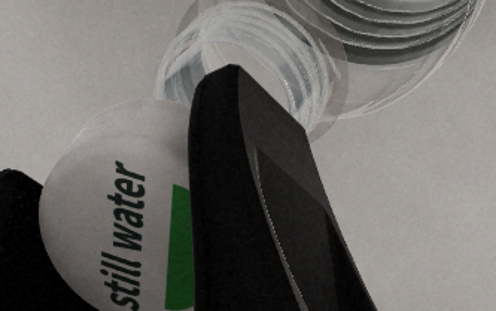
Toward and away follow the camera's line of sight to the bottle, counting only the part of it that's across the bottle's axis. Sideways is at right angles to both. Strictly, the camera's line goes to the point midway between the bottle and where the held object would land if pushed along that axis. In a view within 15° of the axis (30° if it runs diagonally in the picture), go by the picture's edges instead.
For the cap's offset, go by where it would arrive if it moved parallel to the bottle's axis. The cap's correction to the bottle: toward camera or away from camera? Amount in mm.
Toward camera, 4 mm.
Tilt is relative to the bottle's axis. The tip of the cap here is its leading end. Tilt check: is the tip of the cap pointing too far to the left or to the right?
left
